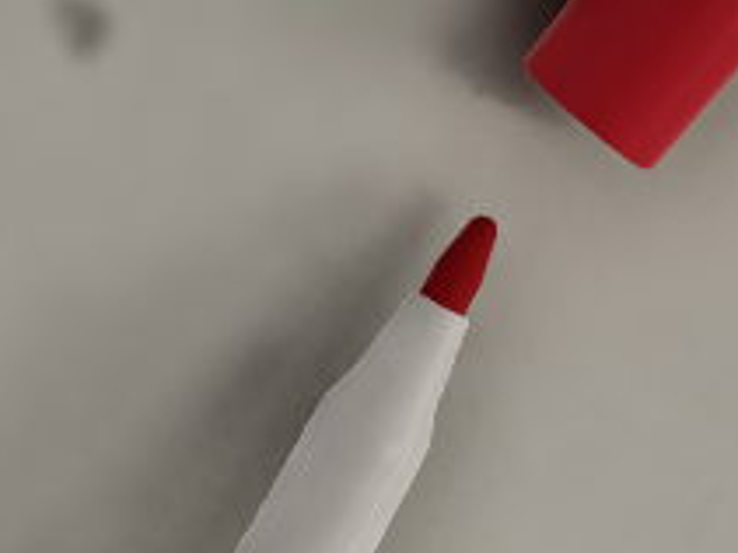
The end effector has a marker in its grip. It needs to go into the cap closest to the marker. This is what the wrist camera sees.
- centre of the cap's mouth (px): [585, 118]
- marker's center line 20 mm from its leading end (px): [346, 477]
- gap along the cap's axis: 9 mm
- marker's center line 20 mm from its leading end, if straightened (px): [306, 439]
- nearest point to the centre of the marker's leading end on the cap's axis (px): [496, 226]
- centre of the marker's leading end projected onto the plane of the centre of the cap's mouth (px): [577, 109]
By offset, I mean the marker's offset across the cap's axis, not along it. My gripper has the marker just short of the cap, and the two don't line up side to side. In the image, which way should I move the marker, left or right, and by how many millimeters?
Right, 1 mm
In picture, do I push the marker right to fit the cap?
Yes
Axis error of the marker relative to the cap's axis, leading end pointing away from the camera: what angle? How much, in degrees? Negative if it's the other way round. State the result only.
7.9
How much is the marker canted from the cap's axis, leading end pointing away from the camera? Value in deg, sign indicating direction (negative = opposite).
7.9
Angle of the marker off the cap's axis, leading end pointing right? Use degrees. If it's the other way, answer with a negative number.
-10.7
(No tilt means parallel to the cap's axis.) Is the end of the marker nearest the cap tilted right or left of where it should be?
left
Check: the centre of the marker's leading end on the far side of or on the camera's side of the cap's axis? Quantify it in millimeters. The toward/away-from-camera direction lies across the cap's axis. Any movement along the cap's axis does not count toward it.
Can't tell exactly from this view: probably between 5 mm to the camera's side and 8 mm to the far side. A closer look or another angle would help.
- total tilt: 13.2°
